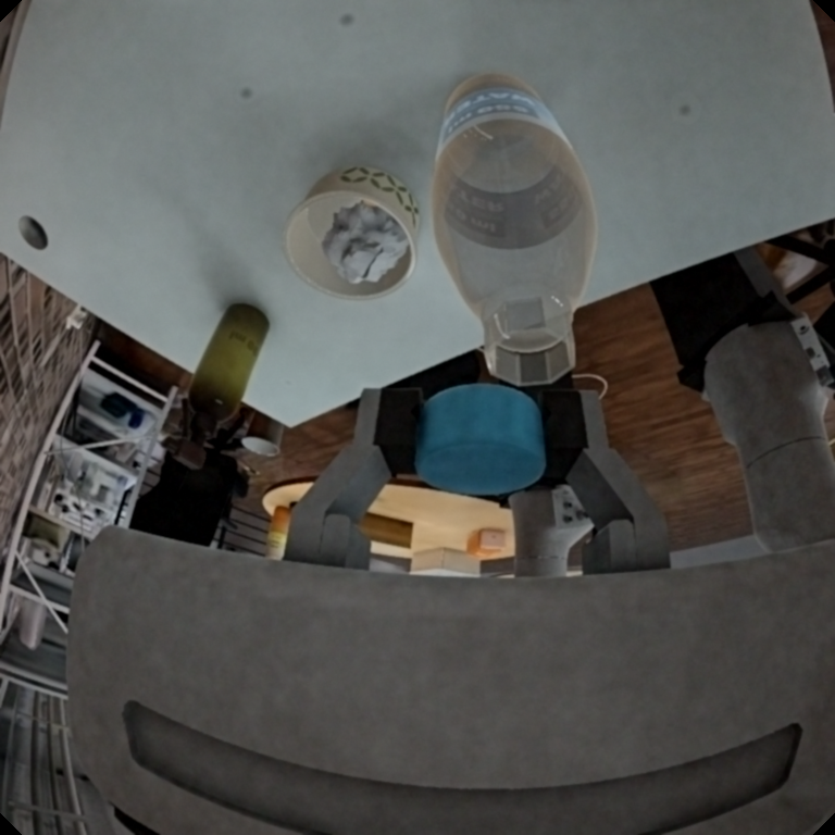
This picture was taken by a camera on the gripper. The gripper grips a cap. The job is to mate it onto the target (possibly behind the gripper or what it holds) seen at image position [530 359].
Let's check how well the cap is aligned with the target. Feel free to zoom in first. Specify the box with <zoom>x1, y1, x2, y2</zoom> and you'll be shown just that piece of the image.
<zoom>320, 210, 660, 550</zoom>
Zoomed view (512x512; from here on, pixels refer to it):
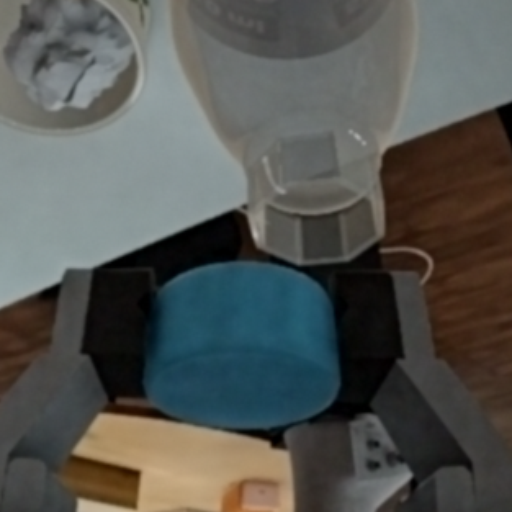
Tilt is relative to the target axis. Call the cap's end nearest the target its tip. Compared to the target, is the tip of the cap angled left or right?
Left.
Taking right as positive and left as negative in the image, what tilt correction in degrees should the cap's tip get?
2°
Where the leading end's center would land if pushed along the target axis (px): [243, 236]
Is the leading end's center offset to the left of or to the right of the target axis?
Left
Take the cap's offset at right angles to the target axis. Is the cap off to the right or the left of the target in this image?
The left
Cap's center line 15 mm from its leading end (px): [241, 396]
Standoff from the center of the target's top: 16.4 mm
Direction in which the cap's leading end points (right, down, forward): [0.08, -0.85, 0.53]
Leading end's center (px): [241, 314]
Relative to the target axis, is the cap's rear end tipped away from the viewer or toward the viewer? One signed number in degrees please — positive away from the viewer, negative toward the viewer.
-2
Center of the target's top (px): [317, 225]
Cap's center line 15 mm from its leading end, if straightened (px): [238, 397]
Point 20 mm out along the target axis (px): [324, 323]
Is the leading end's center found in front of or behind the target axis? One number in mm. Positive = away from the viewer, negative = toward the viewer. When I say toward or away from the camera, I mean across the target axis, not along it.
2.8
